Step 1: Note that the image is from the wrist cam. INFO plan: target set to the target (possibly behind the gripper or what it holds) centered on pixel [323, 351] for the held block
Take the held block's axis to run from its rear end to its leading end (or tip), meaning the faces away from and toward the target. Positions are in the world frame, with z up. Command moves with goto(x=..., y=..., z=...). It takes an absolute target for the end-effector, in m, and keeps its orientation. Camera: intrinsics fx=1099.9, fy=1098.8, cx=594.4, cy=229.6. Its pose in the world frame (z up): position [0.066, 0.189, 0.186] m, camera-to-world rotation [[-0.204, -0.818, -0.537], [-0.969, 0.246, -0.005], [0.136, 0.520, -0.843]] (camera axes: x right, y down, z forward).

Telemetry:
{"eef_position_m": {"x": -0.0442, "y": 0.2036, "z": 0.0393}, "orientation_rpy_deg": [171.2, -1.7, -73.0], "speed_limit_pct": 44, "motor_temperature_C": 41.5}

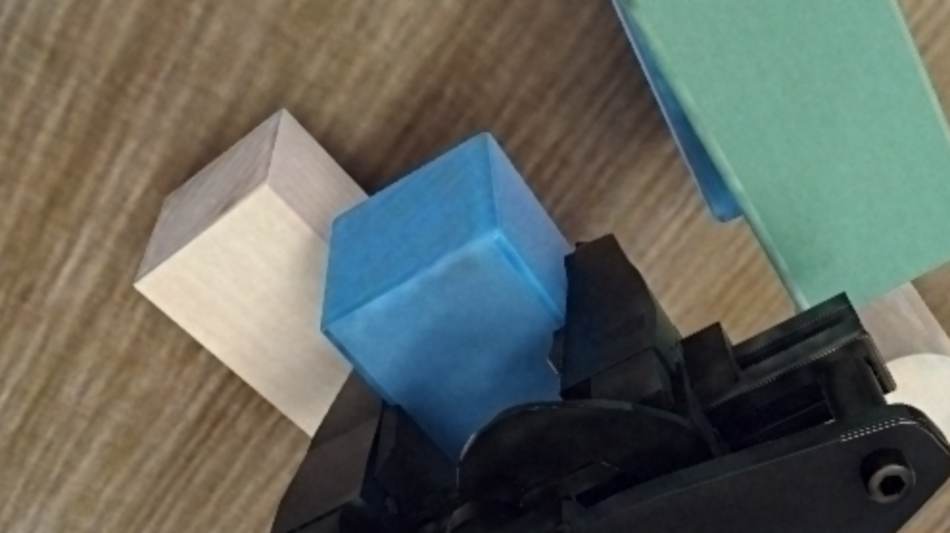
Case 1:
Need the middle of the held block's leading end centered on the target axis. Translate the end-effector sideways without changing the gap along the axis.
goto(x=-0.0463, y=0.2372, z=0.0393)
